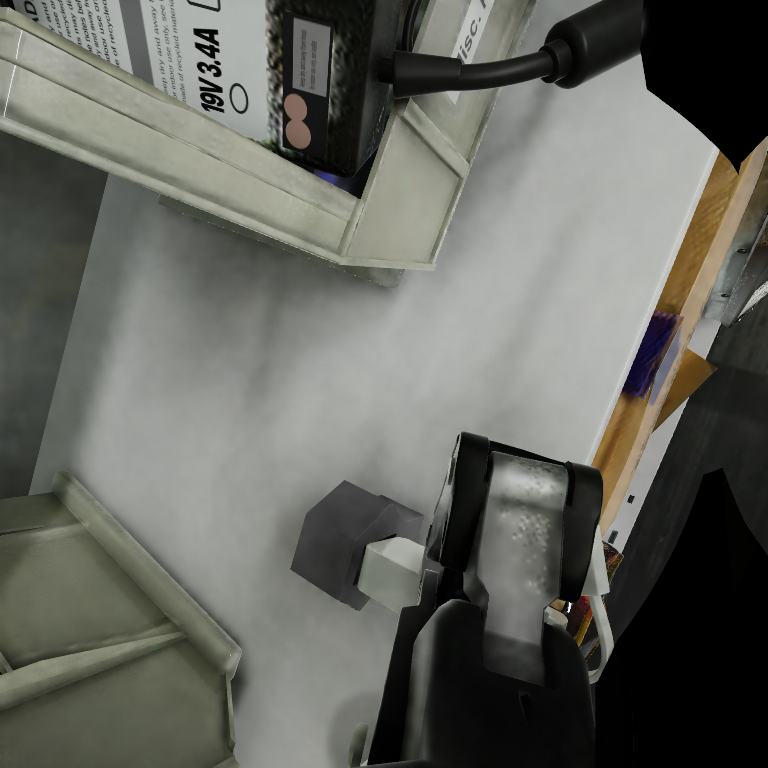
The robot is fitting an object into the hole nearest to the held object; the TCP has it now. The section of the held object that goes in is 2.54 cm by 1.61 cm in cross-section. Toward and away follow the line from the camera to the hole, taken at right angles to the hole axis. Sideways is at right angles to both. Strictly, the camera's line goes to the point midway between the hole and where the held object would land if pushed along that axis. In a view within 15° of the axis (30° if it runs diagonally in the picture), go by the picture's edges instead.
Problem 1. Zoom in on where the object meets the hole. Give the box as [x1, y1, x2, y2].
[300, 480, 450, 630]
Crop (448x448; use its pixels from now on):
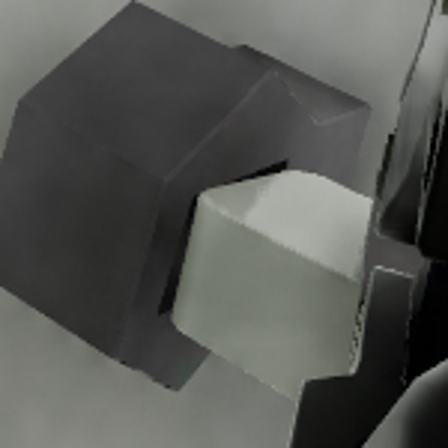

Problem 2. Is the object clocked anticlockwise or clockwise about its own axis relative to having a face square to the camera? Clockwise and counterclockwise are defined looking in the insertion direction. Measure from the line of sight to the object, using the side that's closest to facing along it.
Anticlockwise

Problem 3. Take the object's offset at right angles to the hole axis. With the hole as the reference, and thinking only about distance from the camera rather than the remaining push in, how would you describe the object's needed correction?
Further from the camera

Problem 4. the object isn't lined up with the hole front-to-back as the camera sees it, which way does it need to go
back, away from the camera

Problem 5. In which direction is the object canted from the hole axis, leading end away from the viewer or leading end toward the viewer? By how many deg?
9.3 degrees away

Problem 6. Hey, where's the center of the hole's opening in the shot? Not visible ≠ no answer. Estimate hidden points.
(226, 233)

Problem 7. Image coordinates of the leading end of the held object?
(232, 237)

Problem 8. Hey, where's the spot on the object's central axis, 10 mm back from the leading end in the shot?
(292, 270)

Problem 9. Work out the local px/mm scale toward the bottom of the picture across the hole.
7.6

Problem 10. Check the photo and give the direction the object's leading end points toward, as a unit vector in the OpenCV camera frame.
[-0.76, -0.19, 0.62]

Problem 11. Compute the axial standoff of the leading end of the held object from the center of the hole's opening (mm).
6.7

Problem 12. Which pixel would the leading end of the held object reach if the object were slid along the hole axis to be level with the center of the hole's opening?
(191, 214)

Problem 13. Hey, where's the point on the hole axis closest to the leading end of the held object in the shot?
(266, 256)
